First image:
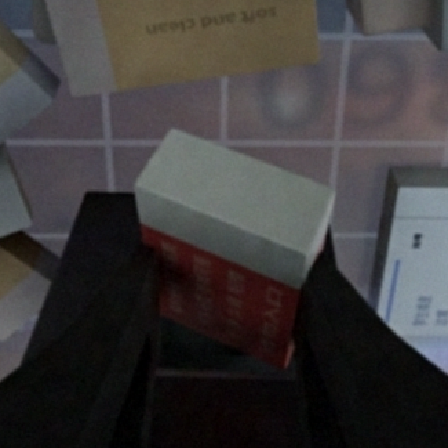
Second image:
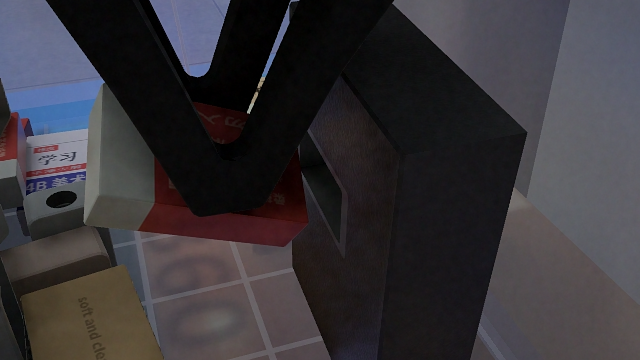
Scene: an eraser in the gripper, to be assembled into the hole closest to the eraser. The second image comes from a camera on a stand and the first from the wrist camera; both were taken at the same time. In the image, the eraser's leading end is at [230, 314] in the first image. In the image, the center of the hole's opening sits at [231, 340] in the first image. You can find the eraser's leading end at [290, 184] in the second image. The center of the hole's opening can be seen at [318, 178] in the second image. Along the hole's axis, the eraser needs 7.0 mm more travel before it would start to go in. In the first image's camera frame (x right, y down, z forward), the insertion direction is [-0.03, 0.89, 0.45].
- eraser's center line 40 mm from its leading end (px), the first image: [234, 200]
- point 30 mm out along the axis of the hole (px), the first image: [235, 214]
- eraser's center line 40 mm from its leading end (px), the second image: [113, 155]
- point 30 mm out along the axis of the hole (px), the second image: [189, 203]
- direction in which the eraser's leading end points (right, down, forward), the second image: [0.86, 0.15, 0.48]
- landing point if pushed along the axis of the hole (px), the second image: [319, 178]
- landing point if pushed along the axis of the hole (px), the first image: [230, 341]
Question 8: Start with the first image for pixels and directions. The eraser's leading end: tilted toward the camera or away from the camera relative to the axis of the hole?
away
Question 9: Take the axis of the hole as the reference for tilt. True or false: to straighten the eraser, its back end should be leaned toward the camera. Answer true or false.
false
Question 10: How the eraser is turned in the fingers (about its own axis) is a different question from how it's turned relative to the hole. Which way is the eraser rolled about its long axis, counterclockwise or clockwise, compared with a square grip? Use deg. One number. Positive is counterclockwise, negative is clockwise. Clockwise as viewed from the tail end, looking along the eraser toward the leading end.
-25
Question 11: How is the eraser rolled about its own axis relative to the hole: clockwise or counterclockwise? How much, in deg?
clockwise, 23°
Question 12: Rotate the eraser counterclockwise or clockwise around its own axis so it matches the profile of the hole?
counterclockwise
